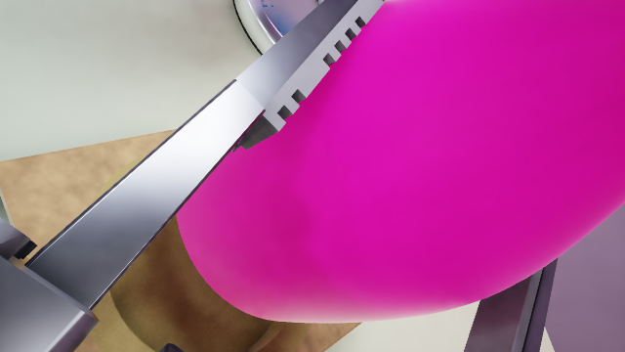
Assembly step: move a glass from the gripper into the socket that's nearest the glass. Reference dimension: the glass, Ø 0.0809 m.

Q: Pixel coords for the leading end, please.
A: [287, 200]

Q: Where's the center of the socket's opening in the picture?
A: [217, 254]

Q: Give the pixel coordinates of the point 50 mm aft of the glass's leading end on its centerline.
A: [392, 162]

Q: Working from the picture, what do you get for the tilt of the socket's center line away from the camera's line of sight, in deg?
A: 23°

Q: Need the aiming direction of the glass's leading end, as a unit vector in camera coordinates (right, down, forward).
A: [-0.59, 0.25, 0.76]

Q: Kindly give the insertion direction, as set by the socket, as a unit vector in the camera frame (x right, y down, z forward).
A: [-0.53, 0.39, 0.76]

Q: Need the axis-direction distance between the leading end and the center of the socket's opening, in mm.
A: 39.9 mm

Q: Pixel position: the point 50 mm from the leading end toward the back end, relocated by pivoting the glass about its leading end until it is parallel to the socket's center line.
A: [379, 135]

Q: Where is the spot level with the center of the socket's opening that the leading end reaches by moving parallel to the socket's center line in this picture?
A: [244, 232]

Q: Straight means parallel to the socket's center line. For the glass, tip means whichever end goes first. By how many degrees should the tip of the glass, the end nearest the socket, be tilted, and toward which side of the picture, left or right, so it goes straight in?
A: 5° to the right

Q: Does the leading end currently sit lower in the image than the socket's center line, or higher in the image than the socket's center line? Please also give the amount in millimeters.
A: higher, 11.7 mm

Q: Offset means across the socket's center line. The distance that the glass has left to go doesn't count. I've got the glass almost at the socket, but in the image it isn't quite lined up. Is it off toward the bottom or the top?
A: top

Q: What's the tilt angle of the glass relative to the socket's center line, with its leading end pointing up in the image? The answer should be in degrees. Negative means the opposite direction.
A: 7

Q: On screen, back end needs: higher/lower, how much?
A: Higher, 7°
